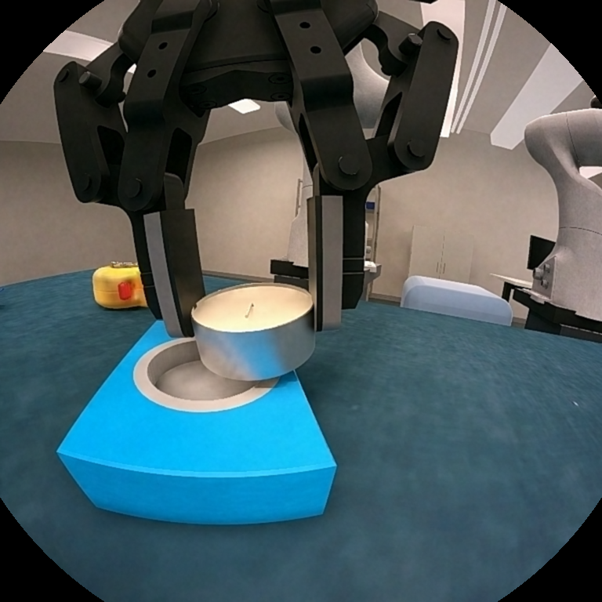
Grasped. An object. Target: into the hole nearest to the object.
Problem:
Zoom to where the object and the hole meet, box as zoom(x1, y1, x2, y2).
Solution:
zoom(150, 160, 470, 480)
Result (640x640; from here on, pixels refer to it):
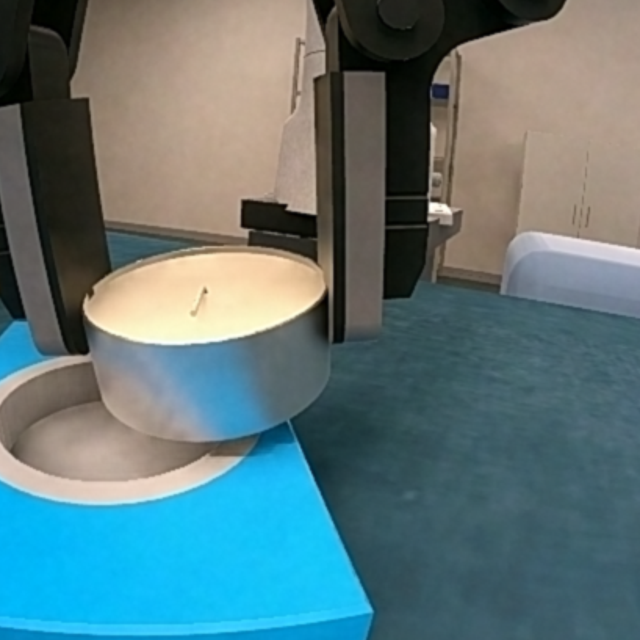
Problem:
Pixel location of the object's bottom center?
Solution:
(214, 369)
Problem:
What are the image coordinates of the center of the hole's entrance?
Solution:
(114, 407)
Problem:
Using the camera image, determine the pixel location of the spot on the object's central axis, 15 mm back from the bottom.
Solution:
(203, 283)
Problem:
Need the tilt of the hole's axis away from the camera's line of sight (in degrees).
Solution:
61.4°
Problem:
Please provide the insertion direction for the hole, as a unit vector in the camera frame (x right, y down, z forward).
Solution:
[-0.07, 0.97, 0.24]
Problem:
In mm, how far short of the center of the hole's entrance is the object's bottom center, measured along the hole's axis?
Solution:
5.5 mm
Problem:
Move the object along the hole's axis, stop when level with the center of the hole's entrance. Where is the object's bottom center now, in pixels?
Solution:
(214, 398)
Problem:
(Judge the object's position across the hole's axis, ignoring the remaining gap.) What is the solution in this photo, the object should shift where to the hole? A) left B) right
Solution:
A
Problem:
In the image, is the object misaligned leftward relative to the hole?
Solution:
No
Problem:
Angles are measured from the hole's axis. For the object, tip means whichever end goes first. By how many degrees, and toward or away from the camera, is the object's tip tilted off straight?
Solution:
5.7 degrees, away from the camera.
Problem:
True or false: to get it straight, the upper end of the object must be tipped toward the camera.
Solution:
False
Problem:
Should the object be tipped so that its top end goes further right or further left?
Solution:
right
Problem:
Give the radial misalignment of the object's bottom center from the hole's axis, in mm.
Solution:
16.9 mm
